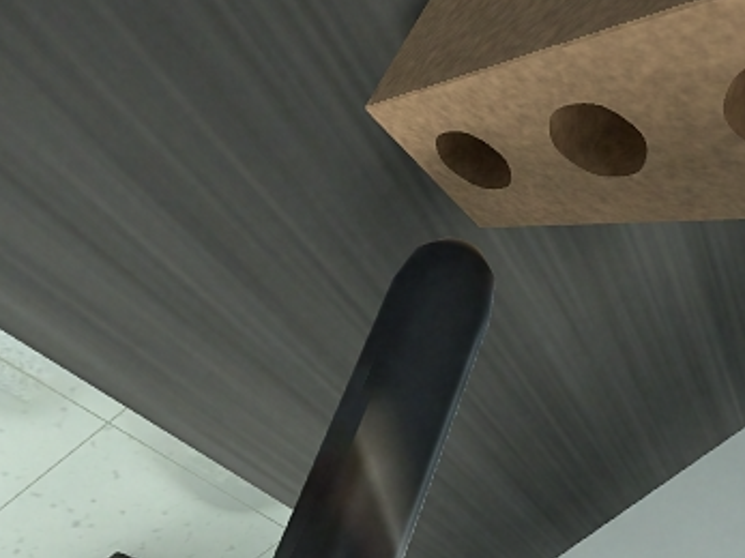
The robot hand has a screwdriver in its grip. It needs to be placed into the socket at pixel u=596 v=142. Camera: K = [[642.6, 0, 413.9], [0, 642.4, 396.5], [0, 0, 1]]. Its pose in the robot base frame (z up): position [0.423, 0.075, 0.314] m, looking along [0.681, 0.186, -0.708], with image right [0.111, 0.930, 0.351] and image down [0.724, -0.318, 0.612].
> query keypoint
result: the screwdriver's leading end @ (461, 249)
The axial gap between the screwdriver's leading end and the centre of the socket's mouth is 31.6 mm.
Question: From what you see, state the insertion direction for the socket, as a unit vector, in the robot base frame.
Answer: [-0.48, 0.74, -0.47]
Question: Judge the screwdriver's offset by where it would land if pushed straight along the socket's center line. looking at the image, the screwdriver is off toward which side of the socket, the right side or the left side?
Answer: the left side
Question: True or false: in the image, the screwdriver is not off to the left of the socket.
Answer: False
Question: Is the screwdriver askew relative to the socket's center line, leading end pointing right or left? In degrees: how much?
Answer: 7° left
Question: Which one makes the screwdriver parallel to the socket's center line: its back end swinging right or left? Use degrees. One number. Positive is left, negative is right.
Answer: 7
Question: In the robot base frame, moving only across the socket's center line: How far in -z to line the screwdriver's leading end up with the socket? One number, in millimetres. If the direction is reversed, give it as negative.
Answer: -7.8
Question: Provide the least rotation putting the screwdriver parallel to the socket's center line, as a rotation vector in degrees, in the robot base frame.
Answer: [9, 7, 1]
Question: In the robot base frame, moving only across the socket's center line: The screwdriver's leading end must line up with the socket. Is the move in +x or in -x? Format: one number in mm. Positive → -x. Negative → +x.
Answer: -5.5
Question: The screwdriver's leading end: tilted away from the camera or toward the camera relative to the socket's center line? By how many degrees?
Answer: 9° away
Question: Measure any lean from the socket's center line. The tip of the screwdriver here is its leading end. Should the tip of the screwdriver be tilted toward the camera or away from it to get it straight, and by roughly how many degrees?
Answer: Toward the camera, 9°
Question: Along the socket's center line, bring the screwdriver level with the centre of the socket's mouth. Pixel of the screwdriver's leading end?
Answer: (538, 111)
